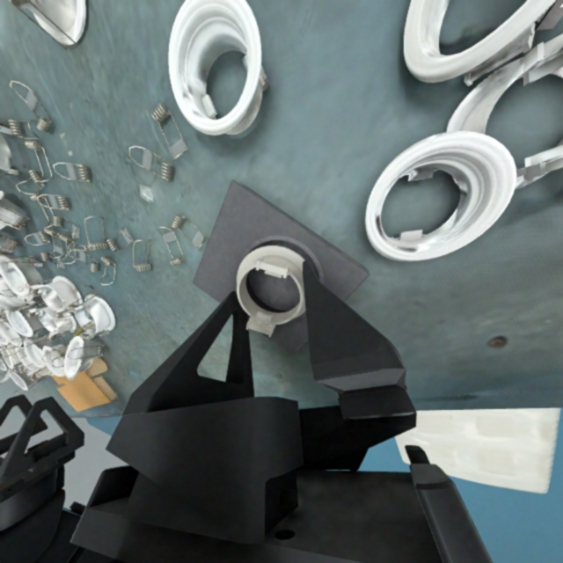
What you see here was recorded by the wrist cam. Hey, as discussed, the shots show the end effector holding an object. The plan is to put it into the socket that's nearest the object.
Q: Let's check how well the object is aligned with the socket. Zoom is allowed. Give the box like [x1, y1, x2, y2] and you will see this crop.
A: [180, 210, 320, 350]
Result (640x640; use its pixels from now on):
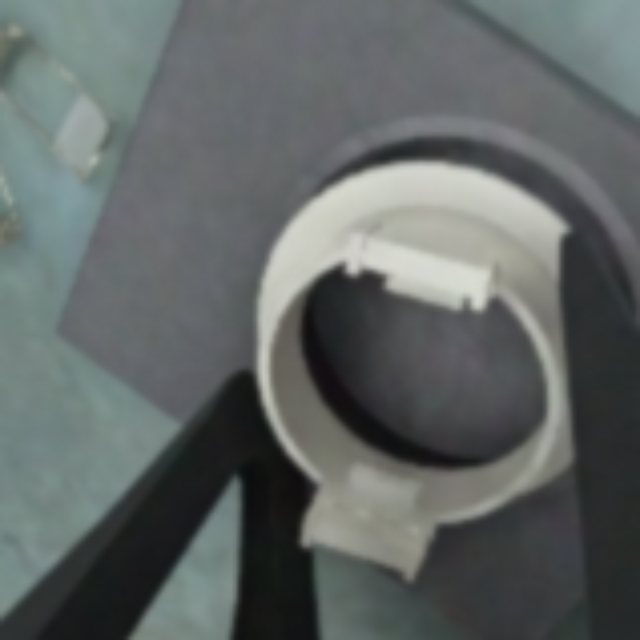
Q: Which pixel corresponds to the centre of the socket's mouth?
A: (445, 328)
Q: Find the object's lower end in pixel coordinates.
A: (432, 346)
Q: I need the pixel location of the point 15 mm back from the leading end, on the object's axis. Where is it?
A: (409, 384)
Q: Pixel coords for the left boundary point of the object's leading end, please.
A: (262, 334)
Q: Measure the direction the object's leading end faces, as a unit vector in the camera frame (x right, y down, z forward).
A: [0.20, -0.36, 0.91]
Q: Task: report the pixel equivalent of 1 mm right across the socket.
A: 5.6
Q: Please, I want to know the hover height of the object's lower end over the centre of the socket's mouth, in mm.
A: 2.9
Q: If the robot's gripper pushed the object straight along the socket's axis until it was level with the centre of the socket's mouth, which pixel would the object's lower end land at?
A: (437, 340)
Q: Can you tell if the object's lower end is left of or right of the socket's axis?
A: left
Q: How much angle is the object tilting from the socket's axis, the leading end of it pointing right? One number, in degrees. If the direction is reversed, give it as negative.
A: -4
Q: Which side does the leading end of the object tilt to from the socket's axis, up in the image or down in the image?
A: up
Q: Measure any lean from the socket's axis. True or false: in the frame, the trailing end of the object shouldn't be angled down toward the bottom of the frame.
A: True
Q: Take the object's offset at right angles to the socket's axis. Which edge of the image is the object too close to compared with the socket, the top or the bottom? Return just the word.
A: bottom
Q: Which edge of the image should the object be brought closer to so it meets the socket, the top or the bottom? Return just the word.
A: top
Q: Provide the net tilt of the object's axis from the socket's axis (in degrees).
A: 5
